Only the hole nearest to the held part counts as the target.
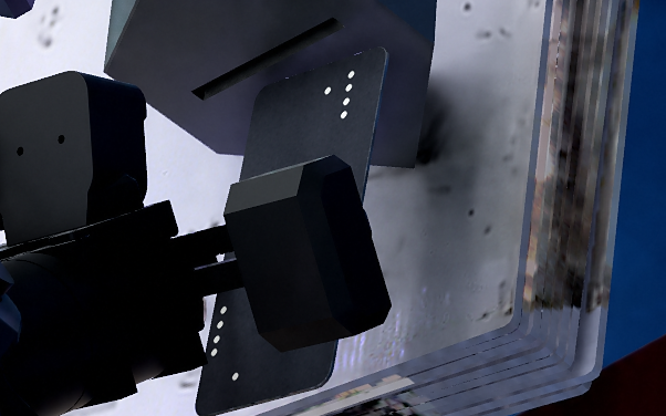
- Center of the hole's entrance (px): (266, 59)
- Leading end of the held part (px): (323, 66)
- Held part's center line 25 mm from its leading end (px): (313, 121)
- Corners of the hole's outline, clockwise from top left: (190, 91), (333, 17), (345, 26), (203, 100)
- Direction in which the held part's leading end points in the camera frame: [0.17, -0.88, 0.44]
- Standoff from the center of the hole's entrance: 7.0 mm
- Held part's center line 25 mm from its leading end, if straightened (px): (319, 117)
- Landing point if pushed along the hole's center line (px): (324, 52)
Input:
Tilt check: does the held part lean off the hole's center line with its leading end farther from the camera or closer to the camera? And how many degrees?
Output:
8° closer
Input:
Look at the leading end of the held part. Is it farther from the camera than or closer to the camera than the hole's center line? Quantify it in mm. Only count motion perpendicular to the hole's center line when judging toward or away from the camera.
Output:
7.3 mm closer
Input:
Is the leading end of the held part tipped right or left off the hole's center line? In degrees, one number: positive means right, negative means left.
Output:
+5
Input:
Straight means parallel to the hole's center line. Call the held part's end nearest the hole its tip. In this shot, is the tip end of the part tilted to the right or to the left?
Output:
It's tilted to the right.
